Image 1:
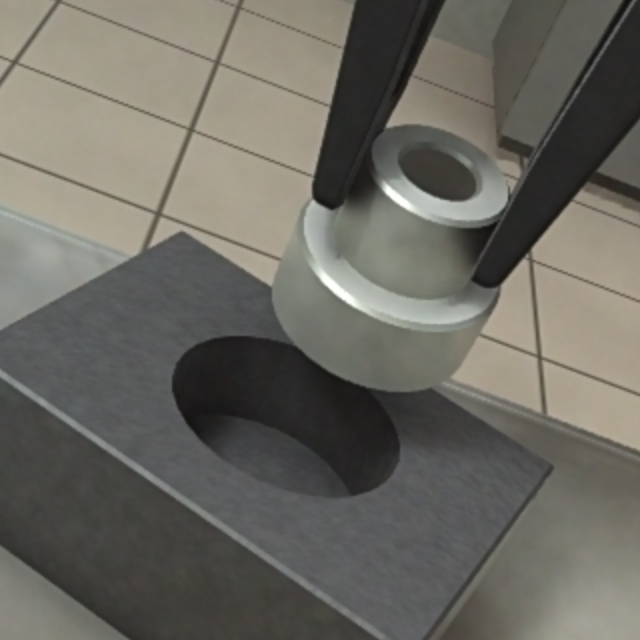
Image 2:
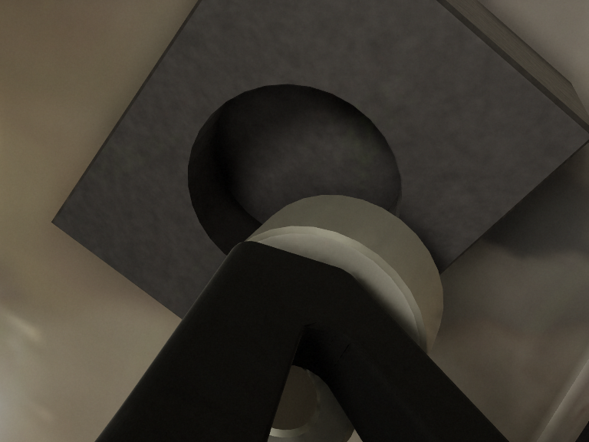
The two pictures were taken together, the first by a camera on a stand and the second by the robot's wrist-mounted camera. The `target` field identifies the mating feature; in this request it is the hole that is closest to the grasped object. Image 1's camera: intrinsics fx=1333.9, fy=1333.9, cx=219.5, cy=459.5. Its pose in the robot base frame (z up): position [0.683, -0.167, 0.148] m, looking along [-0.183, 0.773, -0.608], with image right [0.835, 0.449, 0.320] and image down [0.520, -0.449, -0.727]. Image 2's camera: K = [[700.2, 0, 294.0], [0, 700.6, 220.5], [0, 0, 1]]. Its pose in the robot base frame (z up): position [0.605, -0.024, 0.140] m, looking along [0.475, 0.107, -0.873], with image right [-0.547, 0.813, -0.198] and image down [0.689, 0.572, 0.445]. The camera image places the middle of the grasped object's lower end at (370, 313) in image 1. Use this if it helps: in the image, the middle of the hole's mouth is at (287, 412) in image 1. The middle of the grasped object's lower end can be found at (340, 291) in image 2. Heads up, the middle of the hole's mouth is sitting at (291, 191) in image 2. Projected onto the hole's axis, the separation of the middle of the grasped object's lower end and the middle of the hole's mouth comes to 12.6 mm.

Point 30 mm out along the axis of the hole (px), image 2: (241, 294)
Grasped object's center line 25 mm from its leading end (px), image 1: (437, 177)
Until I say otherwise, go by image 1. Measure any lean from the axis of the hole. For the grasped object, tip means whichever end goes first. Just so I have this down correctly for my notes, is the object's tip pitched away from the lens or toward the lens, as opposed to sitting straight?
Away
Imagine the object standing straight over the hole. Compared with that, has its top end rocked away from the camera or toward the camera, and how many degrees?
Toward the camera, 10 degrees.
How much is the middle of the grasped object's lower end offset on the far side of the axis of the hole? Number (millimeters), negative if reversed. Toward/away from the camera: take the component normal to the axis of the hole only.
12.7
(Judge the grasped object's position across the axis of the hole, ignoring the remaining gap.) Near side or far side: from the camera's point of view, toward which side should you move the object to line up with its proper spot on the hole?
Near side
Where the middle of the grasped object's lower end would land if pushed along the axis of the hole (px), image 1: (337, 381)
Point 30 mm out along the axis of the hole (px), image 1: (370, 234)
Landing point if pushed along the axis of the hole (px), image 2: (352, 249)
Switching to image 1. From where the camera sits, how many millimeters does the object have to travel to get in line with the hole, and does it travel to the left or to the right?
4.6 mm, to the left
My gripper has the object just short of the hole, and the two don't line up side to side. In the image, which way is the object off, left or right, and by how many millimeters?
Right, 4.6 mm
